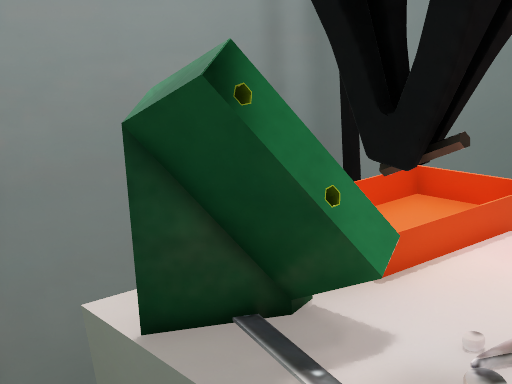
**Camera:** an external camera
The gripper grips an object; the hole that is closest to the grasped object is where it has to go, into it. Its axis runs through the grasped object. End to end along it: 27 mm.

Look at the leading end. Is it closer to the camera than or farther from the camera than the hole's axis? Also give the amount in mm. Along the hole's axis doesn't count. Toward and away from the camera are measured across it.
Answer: closer, 0.2 mm
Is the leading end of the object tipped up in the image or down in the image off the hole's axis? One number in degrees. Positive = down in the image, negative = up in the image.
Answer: 0
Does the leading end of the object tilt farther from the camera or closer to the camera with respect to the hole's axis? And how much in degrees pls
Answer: farther, 2°
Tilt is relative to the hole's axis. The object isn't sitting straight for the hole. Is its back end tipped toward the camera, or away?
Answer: Toward
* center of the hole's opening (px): [332, 196]
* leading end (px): [384, 169]
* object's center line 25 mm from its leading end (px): [458, 142]
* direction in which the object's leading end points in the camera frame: [-0.62, 0.25, 0.74]
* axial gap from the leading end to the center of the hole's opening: 21.0 mm
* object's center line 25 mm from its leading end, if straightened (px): [460, 141]
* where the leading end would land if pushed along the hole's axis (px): [329, 189]
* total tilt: 2°
